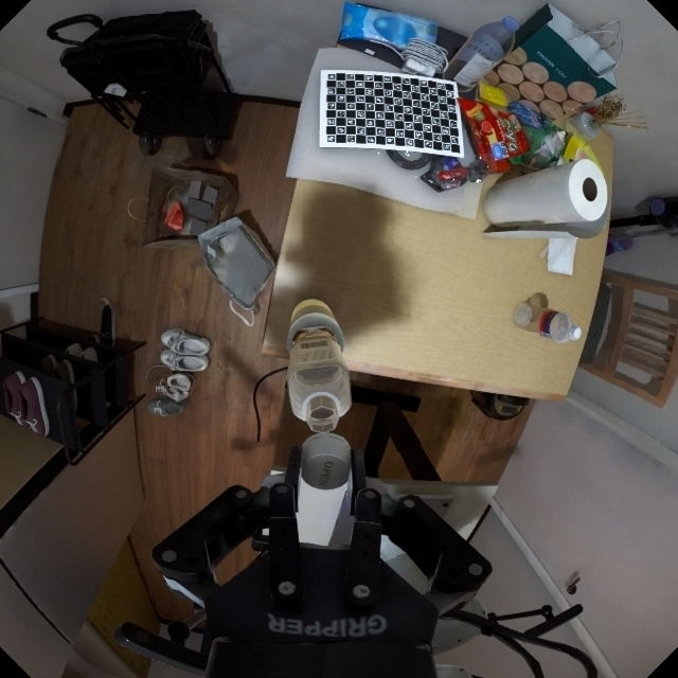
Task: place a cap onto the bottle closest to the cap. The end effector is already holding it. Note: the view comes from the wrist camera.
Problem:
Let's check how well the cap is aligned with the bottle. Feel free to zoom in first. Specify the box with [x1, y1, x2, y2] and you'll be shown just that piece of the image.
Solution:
[260, 340, 410, 490]
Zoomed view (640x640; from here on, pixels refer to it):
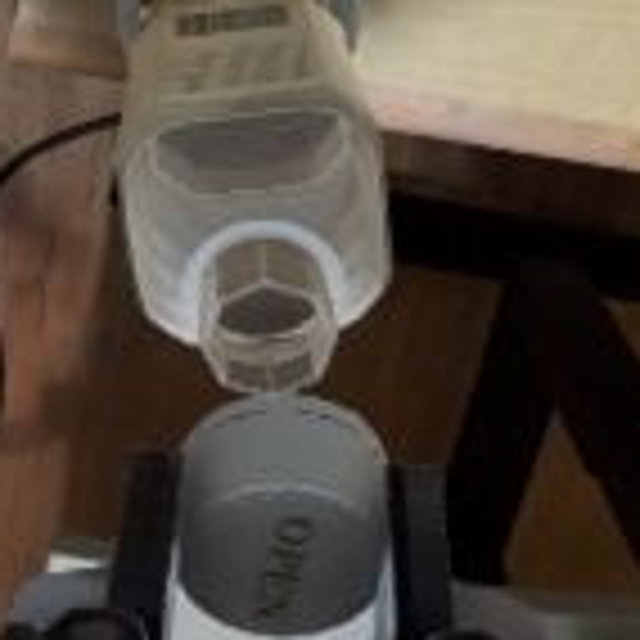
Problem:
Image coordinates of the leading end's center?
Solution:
(283, 475)
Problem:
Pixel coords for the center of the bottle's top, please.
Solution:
(268, 341)
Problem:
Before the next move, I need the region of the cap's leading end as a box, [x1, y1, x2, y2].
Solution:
[177, 392, 387, 550]
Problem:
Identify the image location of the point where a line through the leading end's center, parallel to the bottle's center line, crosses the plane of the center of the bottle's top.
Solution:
(265, 309)
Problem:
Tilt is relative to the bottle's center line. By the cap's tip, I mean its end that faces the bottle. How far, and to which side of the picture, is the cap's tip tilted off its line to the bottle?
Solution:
5° to the right
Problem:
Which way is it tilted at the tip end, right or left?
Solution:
right
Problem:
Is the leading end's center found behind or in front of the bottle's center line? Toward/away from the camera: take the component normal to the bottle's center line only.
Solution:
In front
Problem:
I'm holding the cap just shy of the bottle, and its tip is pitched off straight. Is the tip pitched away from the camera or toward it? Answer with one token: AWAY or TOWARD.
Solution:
TOWARD
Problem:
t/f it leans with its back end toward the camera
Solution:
false
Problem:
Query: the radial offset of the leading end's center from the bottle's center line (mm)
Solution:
6.7 mm
